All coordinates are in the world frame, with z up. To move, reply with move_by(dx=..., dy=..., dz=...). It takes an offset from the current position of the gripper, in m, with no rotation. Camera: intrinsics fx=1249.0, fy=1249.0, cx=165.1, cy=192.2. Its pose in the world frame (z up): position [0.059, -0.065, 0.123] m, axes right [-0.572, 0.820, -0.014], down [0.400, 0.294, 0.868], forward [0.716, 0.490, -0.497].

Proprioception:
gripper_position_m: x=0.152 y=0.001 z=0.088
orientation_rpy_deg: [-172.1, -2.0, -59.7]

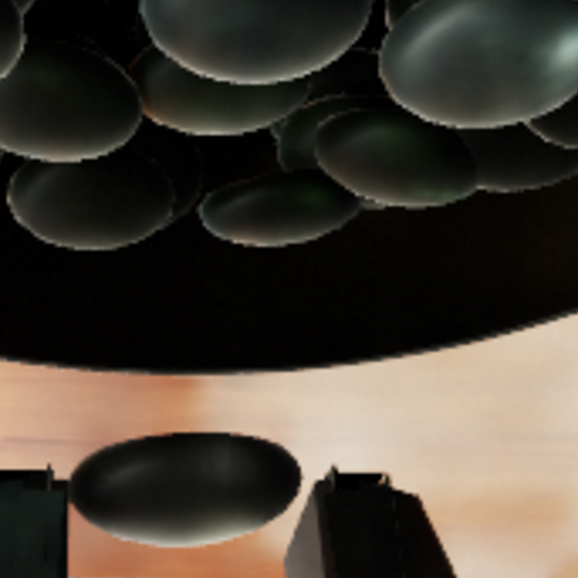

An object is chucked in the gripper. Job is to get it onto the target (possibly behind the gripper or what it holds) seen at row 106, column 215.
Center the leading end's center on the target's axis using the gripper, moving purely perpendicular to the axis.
move_by(dx=0.000, dy=0.004, dz=0.000)
